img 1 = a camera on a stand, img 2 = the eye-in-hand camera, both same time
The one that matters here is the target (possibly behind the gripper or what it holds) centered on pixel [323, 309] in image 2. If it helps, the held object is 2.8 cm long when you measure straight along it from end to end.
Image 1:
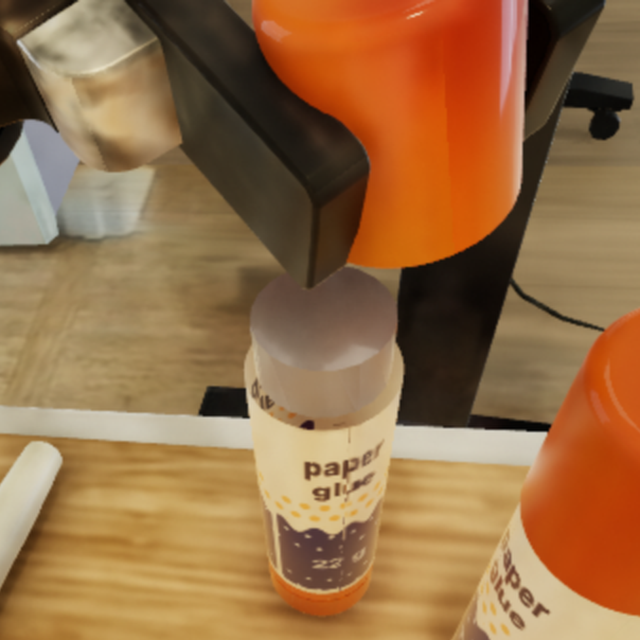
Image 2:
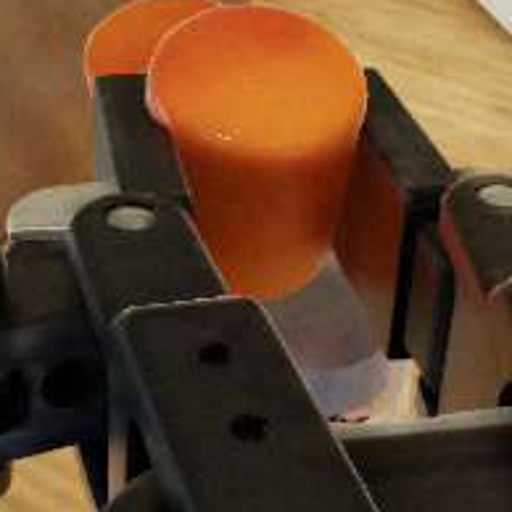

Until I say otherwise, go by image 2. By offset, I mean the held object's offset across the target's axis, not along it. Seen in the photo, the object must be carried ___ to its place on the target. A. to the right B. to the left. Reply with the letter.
A
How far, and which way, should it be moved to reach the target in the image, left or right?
10.8 mm right
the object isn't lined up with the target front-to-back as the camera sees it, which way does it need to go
forward, toward the camera
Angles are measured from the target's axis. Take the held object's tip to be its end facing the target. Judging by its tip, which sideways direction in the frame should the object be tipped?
Right
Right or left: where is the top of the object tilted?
right
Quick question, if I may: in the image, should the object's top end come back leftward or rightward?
It should come back 11° leftward.
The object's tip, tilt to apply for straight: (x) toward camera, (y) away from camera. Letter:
x
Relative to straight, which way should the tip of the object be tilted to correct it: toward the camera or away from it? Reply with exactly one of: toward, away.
toward
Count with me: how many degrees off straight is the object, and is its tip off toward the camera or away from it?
4 degrees, away from the camera.
